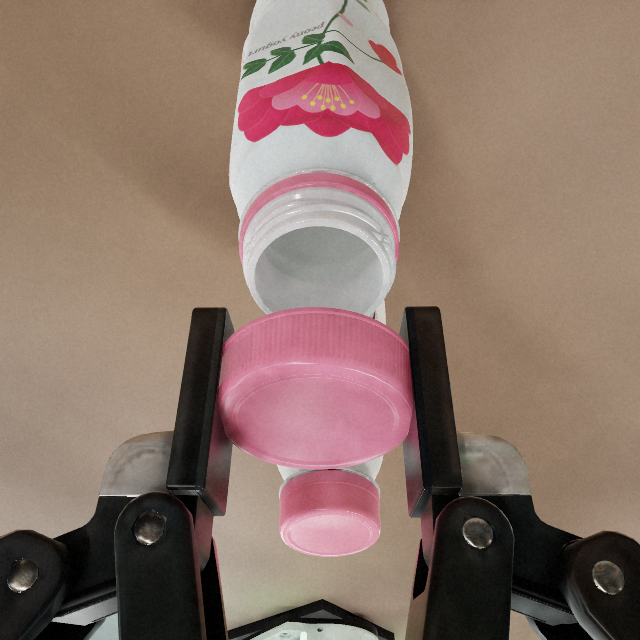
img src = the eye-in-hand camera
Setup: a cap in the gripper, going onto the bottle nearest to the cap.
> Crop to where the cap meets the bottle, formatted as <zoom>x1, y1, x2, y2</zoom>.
<zoom>140, 140, 480, 480</zoom>
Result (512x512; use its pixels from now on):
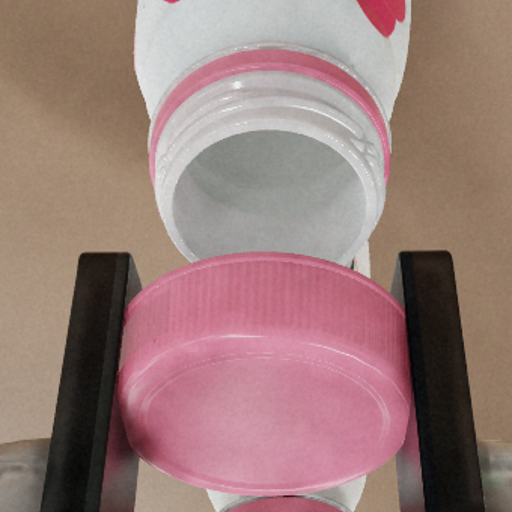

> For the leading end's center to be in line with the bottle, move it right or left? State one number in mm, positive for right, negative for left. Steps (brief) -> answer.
Leading end at [265, 353], bottle at [269, 212]
Gap along the axis ≈ 26.7 mm
Pushed straight on, it lands at [266, 229]
Its miss has a component of 3.2 px left
Scale that way ≈ 6.26 px/mm
Offset = 3.2 / 6.26 = 0.5 mm
Answer: 0.5

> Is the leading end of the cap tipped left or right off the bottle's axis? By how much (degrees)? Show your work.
Leading end at [265, 353]
10 mm back along its center line: [264, 415]
If it were straight, that would be at [265, 411]
The difference has a component of 0.5 px left
At about 7.71 px/mm, that's 0.5 / 7.71 = 0.1 mm
Its back end leans asin(0.1 / 10) = 1° that way, so its leading end points right
Answer: 1° right

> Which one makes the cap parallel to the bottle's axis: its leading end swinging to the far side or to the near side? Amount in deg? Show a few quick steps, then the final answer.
If it were straight, the cap would be seen about 48° from end-on
It's seen about 53° from end-on
Its back end leans 53 - 48 = 5° to the far side, so its leading end points to the near side
Answer: 5° to the far side

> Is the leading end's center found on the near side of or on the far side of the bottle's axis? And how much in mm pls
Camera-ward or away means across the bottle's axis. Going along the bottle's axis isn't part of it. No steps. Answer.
3.5 mm to the far side

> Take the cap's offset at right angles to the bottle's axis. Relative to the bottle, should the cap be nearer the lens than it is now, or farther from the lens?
Nearer
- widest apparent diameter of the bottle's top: 220 px
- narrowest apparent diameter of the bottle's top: 172 px
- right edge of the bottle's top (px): [379, 213]
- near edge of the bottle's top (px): [270, 117]
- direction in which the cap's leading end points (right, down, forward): [0.01, -0.74, 0.67]
